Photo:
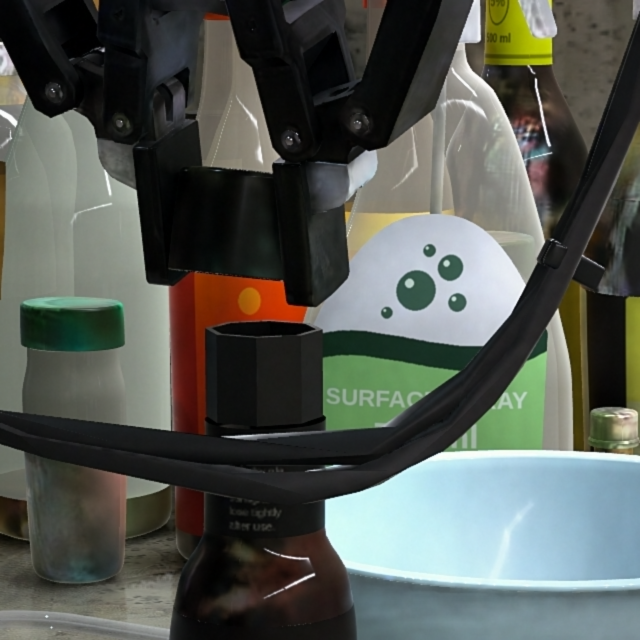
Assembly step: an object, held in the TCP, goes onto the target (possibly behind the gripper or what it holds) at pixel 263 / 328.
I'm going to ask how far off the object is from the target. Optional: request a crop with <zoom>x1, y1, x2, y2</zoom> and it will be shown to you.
<zoom>80, 100, 360, 380</zoom>
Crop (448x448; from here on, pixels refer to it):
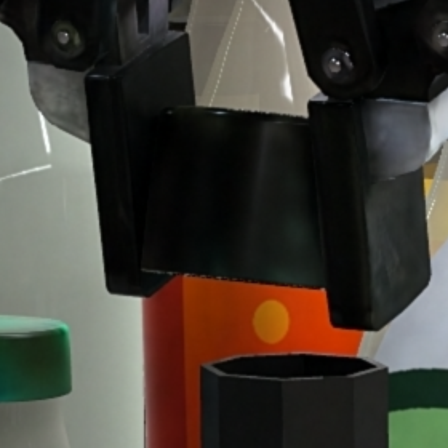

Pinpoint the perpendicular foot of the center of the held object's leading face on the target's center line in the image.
(293, 285)

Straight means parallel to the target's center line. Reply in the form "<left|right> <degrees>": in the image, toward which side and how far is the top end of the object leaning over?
right 7

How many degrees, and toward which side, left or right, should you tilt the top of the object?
7 degrees, left

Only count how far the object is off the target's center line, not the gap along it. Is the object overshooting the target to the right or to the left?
left

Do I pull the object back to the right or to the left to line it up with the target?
right

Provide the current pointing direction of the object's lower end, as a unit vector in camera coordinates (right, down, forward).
[-0.11, 0.99, 0.01]

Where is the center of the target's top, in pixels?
(294, 365)

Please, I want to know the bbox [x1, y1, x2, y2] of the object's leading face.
[141, 270, 360, 295]

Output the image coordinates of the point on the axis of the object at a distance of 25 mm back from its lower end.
(268, 121)

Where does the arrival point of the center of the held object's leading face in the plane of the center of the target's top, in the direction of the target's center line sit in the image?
(251, 363)

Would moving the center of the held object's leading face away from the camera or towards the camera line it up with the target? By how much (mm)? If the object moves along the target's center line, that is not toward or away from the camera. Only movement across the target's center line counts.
towards, 2.9 mm

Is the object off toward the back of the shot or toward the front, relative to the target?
Toward the back

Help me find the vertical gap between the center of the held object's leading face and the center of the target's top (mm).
12.5 mm

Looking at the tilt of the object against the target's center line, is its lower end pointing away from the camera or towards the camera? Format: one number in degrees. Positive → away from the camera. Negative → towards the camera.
-7
